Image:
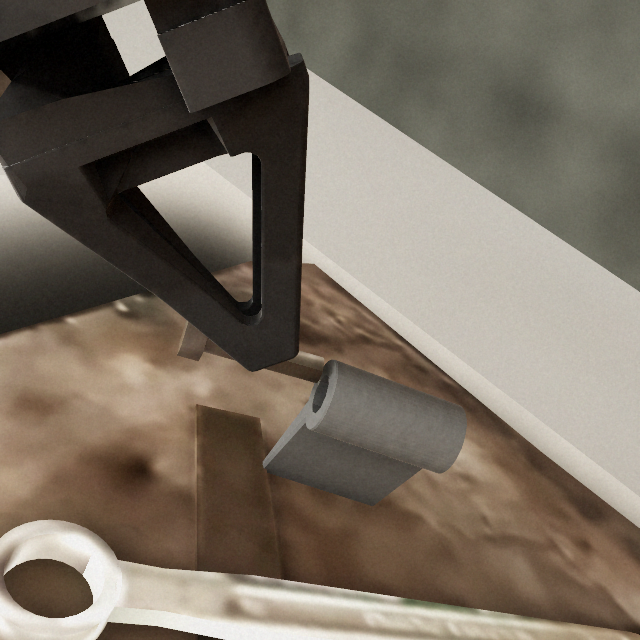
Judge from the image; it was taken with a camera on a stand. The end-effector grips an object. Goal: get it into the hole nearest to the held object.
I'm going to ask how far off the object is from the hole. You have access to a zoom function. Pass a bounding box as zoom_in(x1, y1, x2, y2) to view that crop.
zoom_in(230, 300, 380, 450)
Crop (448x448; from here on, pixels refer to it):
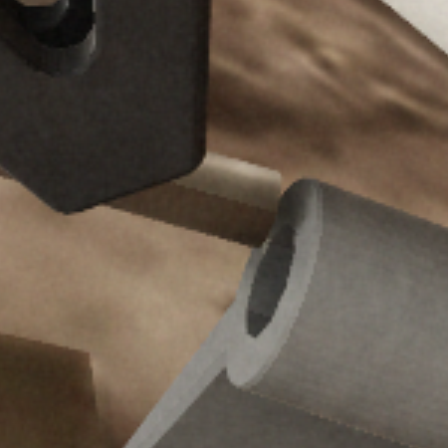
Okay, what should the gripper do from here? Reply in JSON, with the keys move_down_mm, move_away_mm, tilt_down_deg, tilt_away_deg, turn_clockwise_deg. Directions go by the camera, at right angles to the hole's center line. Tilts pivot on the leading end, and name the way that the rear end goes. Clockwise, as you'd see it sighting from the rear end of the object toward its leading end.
{"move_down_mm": 6.2, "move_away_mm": 0.9, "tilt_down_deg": -4, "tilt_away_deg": -1, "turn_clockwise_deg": 0}
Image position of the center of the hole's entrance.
[270, 280]
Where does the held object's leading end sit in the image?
[267, 209]
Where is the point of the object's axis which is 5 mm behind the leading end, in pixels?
[217, 195]
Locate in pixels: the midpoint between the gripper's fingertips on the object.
[117, 171]
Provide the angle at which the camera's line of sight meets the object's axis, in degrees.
76
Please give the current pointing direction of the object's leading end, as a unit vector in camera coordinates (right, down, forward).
[0.93, 0.28, 0.22]
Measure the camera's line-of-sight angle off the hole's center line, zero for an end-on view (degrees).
74
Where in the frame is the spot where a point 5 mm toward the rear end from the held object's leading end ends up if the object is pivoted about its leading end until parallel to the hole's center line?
[218, 192]
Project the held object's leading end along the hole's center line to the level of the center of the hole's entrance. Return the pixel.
[294, 219]
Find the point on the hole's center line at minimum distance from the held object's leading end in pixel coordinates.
[242, 271]
